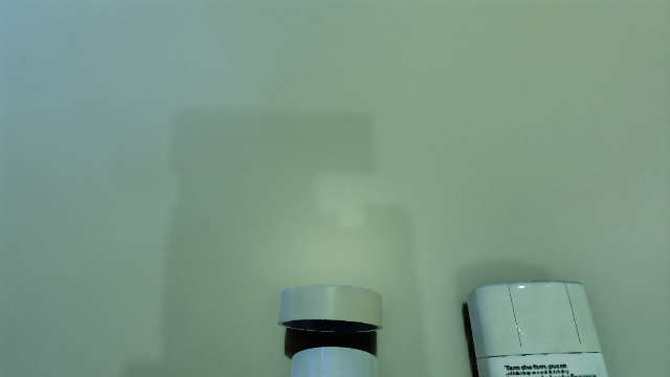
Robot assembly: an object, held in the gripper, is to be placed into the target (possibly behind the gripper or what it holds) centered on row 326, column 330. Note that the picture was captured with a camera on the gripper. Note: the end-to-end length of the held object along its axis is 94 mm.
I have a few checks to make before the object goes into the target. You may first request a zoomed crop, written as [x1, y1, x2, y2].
[250, 207, 420, 377]
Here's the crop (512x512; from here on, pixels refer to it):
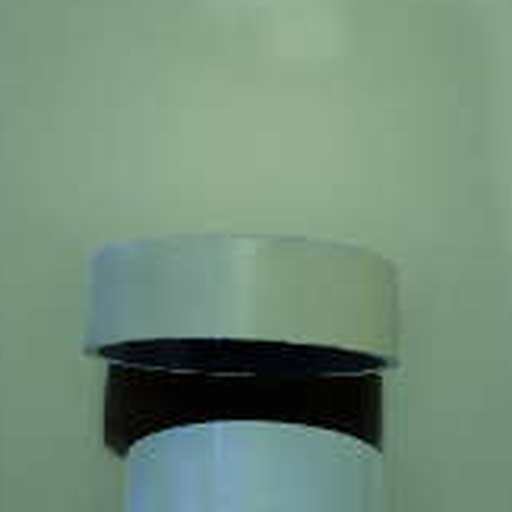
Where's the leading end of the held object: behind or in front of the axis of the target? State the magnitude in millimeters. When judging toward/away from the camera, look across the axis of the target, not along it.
Unclear from this view: somewhere between 4.0 mm in front and 11.0 mm behind. I'd look again from closer, or from another side.
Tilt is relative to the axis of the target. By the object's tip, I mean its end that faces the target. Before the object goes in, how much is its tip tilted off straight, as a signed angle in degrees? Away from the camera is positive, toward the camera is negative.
+13°
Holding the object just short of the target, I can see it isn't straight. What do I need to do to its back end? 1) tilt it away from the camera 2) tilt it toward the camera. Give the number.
1
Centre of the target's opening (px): [241, 358]
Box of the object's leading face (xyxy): [127, 421, 381, 495]
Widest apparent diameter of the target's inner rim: 289 px
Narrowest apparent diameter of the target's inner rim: 34 px
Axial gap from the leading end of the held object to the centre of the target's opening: 11.7 mm
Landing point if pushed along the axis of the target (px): [258, 360]
